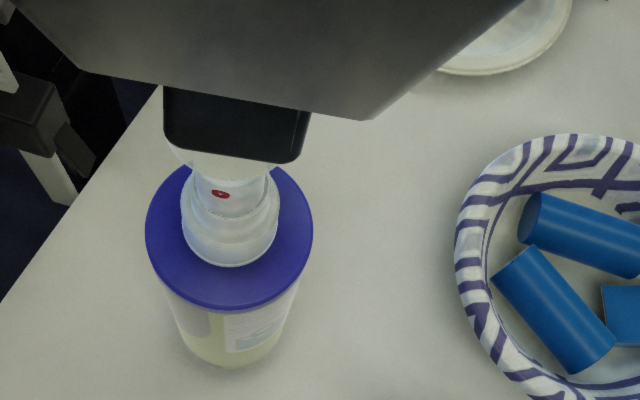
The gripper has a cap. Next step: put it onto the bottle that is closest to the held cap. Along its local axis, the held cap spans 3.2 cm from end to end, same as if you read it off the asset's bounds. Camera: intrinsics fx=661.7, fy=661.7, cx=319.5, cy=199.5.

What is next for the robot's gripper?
Tilt the cap's upper end 6° left and 10° to the near side, pivoting on its lower end. Move the cap 6 mm to the far side. Then push it straight on.
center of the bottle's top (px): (229, 153)
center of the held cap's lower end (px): (228, 128)
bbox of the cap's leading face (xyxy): [163, 79, 290, 181]
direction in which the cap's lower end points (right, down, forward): [-0.22, 0.51, 0.83]
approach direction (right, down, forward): [-0.12, 0.36, 0.92]
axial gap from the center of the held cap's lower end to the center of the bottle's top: 25 mm
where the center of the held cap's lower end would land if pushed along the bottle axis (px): (229, 178)
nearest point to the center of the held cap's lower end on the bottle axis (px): (229, 99)
